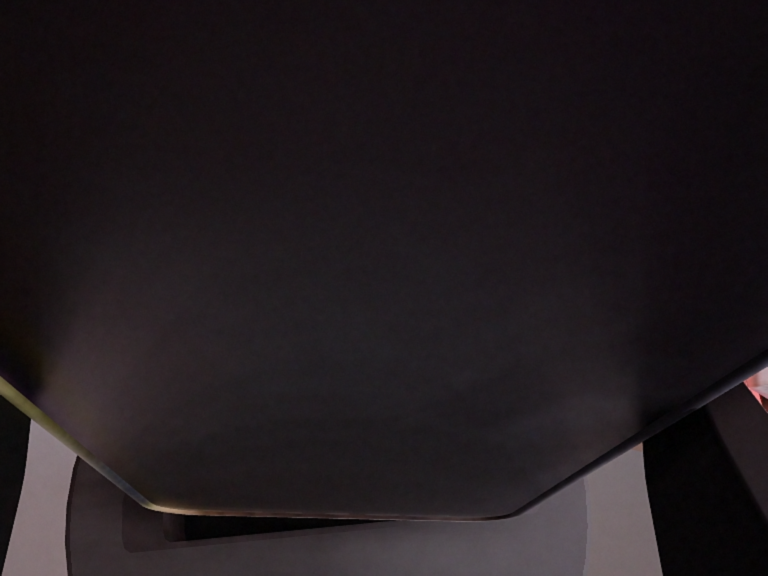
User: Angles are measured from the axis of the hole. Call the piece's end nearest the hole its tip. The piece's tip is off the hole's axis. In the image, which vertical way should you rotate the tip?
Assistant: Up
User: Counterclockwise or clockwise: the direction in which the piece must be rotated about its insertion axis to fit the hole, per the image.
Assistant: counterclockwise
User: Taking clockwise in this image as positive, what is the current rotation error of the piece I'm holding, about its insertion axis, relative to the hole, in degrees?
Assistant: +6.6°
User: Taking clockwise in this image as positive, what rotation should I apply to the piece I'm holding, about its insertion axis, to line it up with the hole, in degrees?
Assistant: -6.6°
